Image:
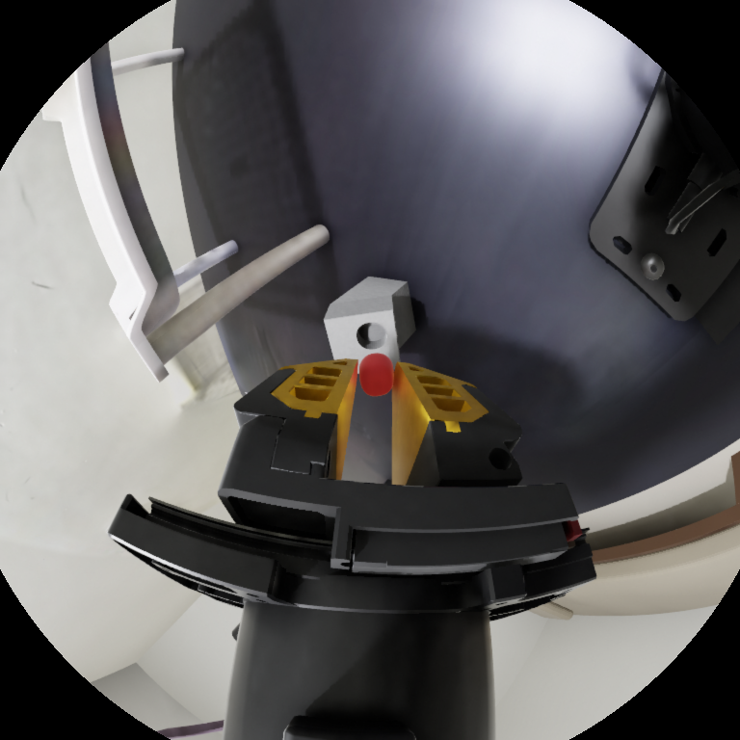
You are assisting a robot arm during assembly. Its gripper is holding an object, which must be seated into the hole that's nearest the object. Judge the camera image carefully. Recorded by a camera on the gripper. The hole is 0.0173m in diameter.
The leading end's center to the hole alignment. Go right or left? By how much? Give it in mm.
3.0 mm left
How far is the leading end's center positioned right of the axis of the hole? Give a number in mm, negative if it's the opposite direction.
3.0
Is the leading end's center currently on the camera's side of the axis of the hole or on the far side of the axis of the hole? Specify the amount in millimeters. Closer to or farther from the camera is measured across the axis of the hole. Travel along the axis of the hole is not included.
0.4 mm to the camera's side
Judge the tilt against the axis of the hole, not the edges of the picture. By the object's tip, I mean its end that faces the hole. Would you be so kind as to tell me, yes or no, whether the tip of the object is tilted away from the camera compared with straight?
Yes
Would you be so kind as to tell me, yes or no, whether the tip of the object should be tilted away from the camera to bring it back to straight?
No
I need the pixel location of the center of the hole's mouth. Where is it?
(371, 336)
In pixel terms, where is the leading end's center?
(376, 368)
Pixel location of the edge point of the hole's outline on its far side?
(371, 349)
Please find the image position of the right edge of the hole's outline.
(387, 336)
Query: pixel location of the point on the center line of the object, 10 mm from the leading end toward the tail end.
(376, 377)
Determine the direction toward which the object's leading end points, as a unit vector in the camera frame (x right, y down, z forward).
[0.01, -0.39, 0.92]
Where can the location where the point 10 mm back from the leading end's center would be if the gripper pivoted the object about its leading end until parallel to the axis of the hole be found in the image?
(376, 381)
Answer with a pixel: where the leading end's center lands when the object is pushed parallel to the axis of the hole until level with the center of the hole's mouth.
(377, 335)
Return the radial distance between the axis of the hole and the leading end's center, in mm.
3.1
